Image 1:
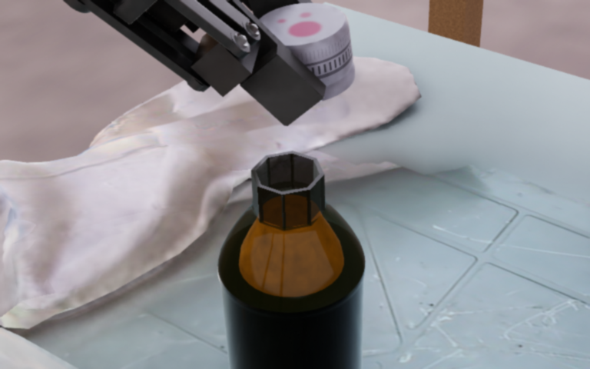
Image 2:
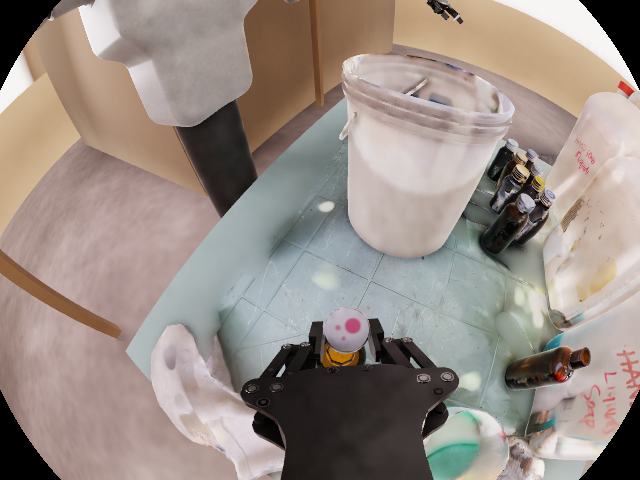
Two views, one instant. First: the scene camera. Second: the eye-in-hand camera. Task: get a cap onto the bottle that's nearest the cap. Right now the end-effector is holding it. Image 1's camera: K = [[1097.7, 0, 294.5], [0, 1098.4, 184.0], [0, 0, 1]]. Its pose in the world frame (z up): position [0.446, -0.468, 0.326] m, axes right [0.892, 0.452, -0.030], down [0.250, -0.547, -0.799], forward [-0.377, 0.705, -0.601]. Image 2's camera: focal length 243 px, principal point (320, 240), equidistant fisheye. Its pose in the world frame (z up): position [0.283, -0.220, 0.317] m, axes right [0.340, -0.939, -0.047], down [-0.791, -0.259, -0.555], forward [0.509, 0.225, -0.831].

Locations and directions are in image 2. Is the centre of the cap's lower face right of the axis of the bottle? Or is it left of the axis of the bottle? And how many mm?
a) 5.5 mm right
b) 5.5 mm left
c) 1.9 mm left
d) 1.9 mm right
d

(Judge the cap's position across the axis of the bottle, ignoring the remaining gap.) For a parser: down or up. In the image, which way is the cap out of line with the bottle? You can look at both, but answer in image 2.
up

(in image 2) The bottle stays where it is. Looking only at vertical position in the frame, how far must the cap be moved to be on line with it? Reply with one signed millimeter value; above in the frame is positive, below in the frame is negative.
-7.5 mm

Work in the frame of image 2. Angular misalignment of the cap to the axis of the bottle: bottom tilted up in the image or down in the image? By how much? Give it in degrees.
5.6° up

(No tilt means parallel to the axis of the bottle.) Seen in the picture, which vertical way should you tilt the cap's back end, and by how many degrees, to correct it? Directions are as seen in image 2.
Up, 5.6°

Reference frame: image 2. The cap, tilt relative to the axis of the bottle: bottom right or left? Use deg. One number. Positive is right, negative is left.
1.4
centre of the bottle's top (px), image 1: (287, 172)
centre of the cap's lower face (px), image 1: (306, 79)
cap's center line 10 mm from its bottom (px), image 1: (302, 49)
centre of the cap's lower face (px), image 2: (345, 332)
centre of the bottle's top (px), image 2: (341, 350)
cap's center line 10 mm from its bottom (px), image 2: (346, 331)
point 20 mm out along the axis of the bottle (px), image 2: (342, 347)
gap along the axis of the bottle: 36.4 mm
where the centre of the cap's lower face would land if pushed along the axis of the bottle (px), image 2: (343, 341)
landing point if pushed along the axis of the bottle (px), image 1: (309, 176)
